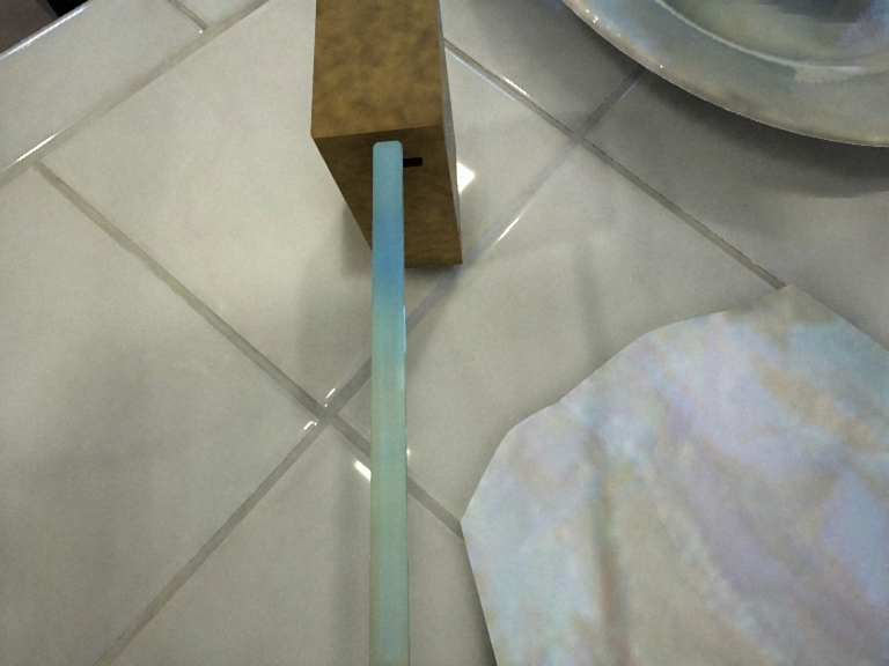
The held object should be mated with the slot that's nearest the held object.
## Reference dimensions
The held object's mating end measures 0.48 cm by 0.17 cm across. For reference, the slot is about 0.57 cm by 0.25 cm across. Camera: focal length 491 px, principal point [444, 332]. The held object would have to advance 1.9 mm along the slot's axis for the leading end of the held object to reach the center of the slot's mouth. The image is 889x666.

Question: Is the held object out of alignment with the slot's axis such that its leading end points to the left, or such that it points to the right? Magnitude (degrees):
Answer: Right, 1°

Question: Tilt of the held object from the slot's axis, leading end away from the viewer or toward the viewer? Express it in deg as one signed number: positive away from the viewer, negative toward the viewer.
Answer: 1

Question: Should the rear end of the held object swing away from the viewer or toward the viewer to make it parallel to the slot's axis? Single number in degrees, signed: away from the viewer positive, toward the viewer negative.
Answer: 1

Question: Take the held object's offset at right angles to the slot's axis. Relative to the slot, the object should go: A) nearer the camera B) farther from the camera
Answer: B

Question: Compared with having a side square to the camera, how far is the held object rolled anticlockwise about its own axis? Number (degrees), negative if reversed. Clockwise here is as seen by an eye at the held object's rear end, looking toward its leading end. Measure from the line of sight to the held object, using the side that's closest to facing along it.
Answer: 11

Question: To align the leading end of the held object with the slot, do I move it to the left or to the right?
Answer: Right

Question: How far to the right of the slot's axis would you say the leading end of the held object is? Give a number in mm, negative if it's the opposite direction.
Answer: -3.3

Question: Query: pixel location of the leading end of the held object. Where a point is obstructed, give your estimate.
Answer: [387, 143]

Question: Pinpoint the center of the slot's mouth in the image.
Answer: [407, 162]

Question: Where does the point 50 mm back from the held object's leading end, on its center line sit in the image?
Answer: [388, 457]

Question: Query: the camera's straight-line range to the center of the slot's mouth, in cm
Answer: 9.4 cm

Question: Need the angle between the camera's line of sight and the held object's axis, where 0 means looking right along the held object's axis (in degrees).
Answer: 51°

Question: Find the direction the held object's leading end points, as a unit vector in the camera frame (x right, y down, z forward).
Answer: [-0.04, -0.95, 0.31]

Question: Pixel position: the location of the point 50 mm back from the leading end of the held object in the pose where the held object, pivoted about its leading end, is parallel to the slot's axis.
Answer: [391, 457]

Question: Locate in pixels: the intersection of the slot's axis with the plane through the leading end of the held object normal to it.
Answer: [407, 171]

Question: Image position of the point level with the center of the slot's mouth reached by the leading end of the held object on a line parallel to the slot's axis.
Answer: [387, 134]
